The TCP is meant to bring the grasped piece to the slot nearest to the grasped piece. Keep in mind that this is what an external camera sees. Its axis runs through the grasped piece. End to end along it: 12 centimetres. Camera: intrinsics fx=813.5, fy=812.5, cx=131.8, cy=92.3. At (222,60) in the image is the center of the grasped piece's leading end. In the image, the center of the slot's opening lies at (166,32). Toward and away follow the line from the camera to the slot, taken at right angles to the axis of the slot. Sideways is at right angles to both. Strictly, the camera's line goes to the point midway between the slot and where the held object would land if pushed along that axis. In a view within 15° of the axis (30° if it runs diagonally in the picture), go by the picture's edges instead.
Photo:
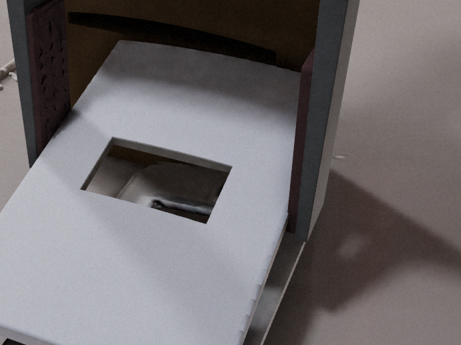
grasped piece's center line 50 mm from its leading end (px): (169,160)
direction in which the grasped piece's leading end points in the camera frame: [0.40, -0.64, 0.65]
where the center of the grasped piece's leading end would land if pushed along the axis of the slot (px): (226,55)
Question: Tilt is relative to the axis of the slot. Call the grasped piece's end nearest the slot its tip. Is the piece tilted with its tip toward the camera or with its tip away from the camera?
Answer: It's tilted 8.8° with its tip toward the camera.
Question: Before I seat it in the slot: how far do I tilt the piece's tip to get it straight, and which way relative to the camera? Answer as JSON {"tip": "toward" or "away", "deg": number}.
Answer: {"tip": "away", "deg": 8.8}
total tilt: 10.6°
